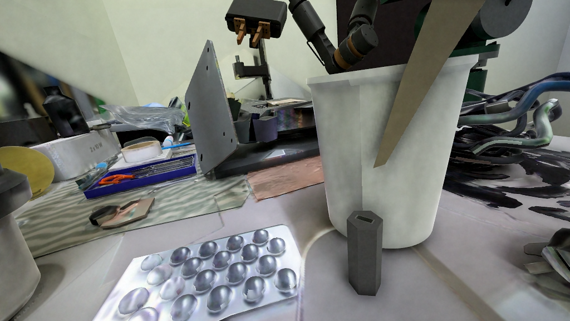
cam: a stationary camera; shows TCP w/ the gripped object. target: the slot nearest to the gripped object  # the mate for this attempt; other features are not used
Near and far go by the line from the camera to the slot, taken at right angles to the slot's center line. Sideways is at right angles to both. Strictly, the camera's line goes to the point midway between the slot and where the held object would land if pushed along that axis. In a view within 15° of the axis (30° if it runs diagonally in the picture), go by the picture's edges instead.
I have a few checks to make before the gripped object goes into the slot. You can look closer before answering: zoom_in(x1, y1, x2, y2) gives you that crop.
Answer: zoom_in(270, 100, 430, 260)
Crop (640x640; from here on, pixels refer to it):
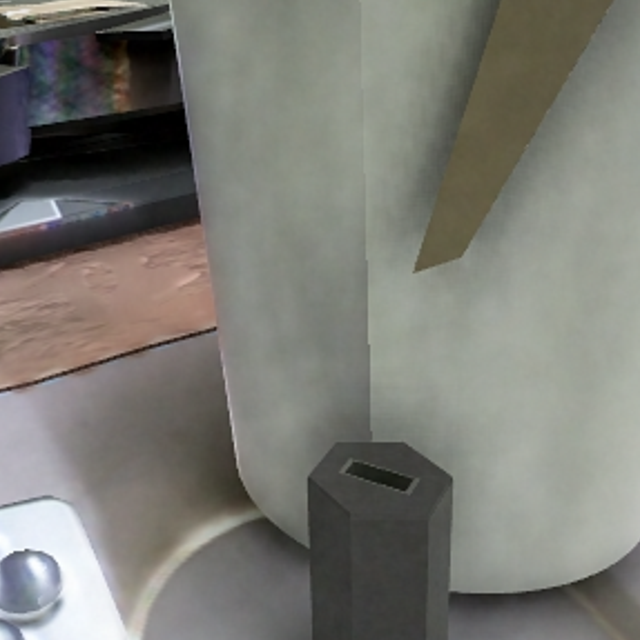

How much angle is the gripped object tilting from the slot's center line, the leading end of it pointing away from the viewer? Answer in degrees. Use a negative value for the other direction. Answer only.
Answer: 9

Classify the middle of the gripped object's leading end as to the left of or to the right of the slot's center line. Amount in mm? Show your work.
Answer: Leading end at (419, 272), slot at (378, 475)
Gap along the axis ≈ 21.5 mm
Pushed straight in, it lands at (416, 444)
Its miss has a component of 37.8 px to the right
Scale that way ≈ 9.67 px/mm
Offset = 37.8 / 9.67 = 3.9 mm
Answer: Right, 3.9 mm

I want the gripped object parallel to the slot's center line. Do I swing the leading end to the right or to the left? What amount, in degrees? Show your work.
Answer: Leading end at (419, 272)
20 mm back along its center line: (508, 103)
If it were straight, that would be at (423, 84)
The difference has a component of 83.8 px to the right
At about 11.65 px/mm, that's 83.8 / 11.65 = 7.2 mm
Its top leans asin(7.2 / 20) = 21° that way, so its leading end points to the left
Answer: Right, 21 degrees

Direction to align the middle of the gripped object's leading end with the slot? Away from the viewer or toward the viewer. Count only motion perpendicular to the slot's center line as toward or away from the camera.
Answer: Toward
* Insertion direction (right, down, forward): [0.13, 0.93, 0.34]
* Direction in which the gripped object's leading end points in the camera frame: [-0.17, 0.80, 0.57]
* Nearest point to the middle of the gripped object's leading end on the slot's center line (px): (378, 297)
